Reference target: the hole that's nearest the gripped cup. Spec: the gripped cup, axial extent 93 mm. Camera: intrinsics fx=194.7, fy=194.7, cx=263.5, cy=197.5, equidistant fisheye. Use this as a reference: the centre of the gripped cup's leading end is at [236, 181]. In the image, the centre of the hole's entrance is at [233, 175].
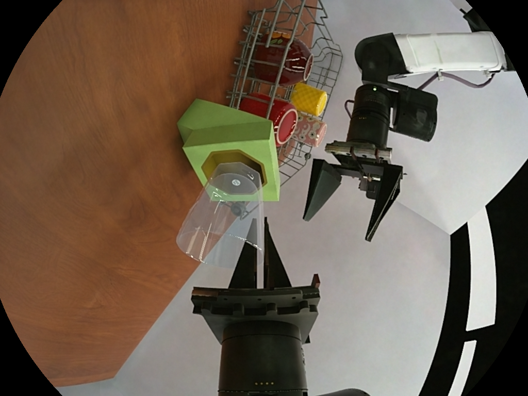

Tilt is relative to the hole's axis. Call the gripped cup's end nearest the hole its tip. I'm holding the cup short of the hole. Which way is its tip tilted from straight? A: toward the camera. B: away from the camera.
B
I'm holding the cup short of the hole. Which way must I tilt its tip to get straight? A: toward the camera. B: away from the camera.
A
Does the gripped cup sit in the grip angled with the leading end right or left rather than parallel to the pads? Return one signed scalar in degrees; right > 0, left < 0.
6
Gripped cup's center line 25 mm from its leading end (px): [232, 197]
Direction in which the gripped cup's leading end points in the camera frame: [0.08, -0.76, 0.64]
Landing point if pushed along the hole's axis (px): [237, 175]
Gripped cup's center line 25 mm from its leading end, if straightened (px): [232, 198]
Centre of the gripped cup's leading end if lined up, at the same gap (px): [232, 180]
